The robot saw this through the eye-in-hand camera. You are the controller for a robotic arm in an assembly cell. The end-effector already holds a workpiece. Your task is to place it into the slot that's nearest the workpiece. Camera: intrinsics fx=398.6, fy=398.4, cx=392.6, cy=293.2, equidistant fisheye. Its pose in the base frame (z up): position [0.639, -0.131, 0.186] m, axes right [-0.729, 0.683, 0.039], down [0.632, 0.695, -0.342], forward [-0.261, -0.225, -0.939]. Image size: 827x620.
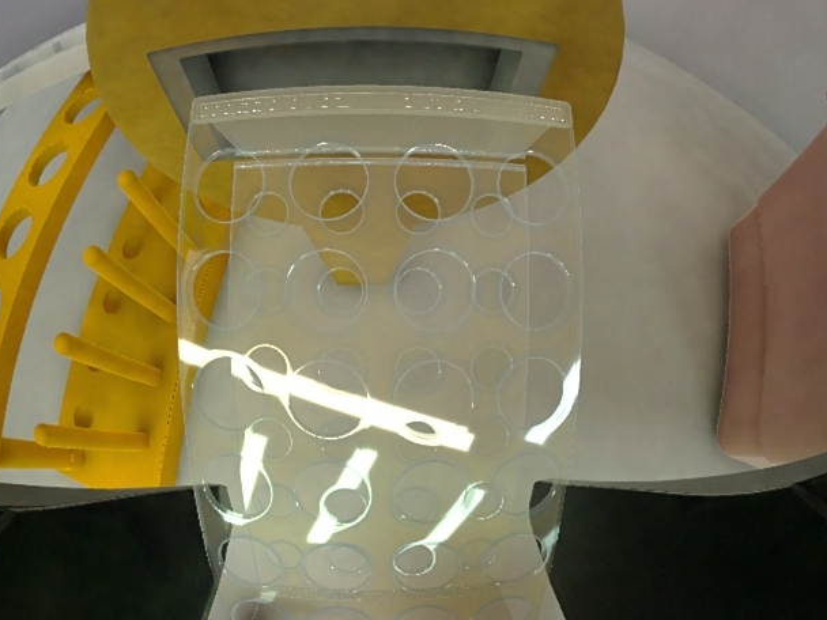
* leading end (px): x=381, y=120
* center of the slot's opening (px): x=349, y=99
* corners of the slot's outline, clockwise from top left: x=178, y=58, x=523, y=51, x=488, y=149, x=221, y=152
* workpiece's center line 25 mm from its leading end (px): x=380, y=232
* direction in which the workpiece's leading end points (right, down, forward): [0.00, -1.00, -0.01]
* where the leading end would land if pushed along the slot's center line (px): x=381, y=96

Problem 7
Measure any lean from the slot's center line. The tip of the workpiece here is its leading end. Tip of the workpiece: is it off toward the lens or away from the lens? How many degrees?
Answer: Toward the lens, 20°

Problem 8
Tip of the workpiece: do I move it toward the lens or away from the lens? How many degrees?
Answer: Away from the lens, 20°

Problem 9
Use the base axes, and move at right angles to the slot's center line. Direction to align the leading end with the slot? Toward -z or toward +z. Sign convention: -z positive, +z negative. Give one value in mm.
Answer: 0.9

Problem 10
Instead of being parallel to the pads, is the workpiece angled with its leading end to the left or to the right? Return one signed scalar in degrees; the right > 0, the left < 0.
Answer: 1

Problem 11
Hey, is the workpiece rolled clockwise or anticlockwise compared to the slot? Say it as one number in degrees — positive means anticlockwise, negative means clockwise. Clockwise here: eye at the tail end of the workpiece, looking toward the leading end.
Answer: 0

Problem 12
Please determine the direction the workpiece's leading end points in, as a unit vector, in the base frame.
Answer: [-0.63, -0.69, 0.35]

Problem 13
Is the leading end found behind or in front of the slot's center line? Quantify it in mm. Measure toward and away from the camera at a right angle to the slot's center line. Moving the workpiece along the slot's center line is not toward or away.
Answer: 1.2 mm in front

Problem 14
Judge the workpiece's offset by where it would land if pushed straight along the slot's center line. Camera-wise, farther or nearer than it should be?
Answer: Nearer
